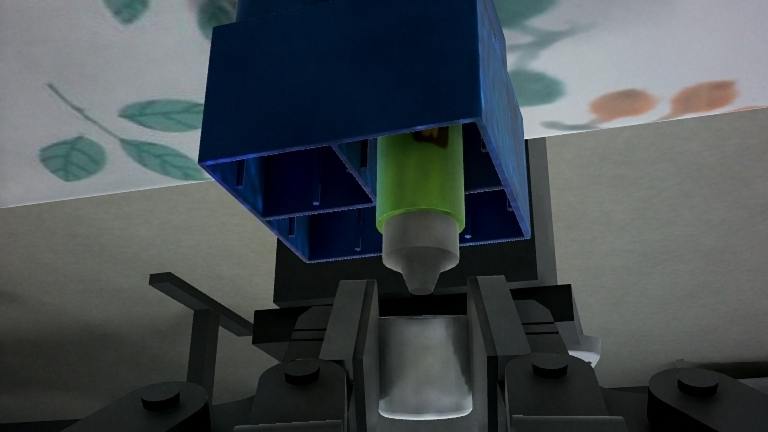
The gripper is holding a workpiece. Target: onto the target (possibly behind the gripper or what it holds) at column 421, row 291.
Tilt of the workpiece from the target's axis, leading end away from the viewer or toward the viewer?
toward
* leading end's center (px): [422, 316]
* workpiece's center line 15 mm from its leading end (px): [424, 395]
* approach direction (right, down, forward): [0.01, -0.91, 0.41]
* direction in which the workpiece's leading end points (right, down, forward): [-0.03, -0.99, 0.10]
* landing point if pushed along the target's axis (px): [422, 291]
